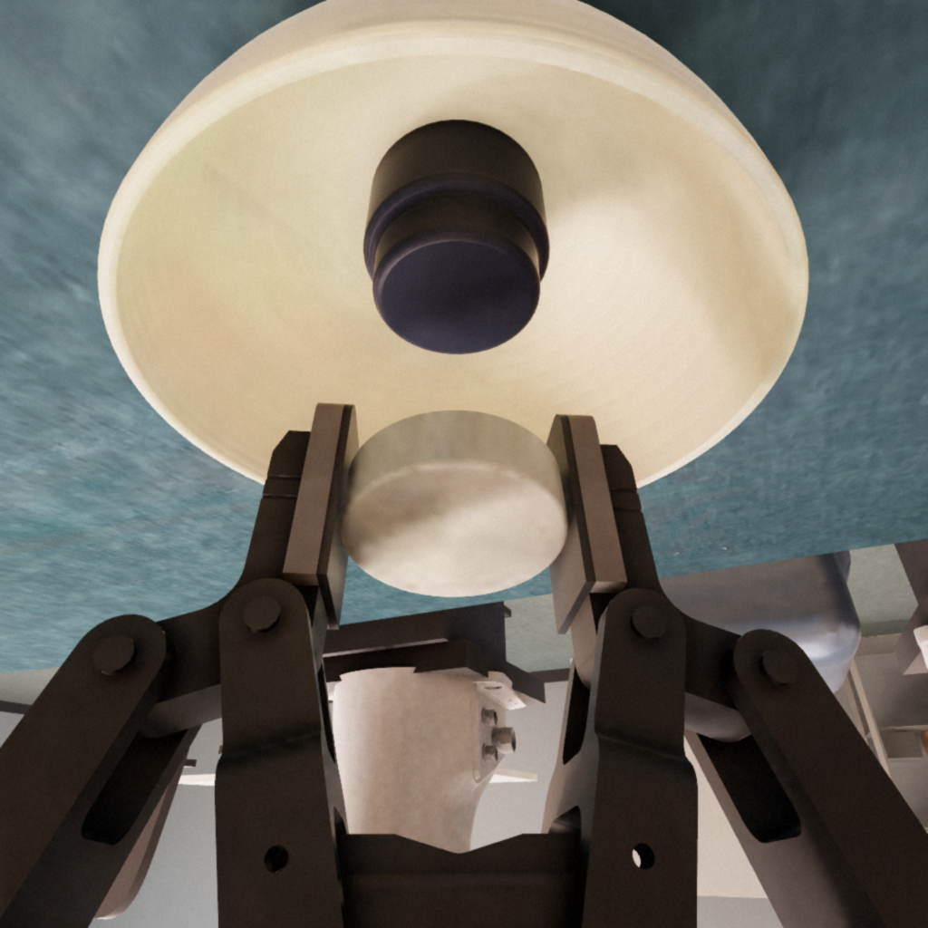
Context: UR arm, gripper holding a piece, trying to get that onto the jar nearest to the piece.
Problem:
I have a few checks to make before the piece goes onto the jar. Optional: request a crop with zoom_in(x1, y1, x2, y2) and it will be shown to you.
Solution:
zoom_in(220, 210, 740, 730)
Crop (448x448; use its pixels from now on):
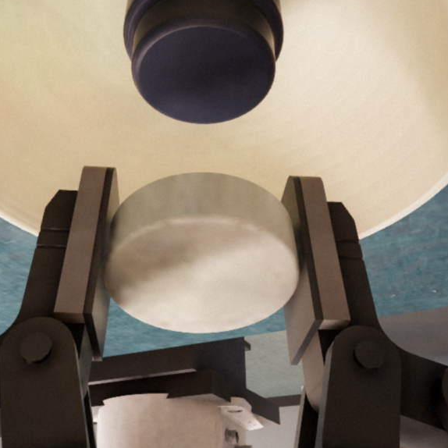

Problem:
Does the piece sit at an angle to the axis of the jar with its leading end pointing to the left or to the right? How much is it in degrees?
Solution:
1° left

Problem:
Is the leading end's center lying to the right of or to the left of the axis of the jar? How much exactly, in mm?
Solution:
0 mm

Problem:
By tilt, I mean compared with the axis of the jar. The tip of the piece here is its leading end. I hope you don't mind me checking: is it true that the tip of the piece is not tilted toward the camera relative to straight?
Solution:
Yes

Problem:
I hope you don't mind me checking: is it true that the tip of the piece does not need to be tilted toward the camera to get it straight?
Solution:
No

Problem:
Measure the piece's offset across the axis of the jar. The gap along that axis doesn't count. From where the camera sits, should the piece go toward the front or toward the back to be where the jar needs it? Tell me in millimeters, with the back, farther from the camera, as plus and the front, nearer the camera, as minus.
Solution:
-12 mm

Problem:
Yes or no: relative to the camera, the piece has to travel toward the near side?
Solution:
Yes
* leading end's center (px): (201, 237)
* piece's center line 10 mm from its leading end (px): (202, 274)
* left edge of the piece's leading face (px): (110, 238)
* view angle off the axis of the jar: 44°
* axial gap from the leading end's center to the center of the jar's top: 37 mm
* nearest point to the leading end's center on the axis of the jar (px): (203, 210)
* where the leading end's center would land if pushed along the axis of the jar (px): (201, 112)
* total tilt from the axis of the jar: 12°
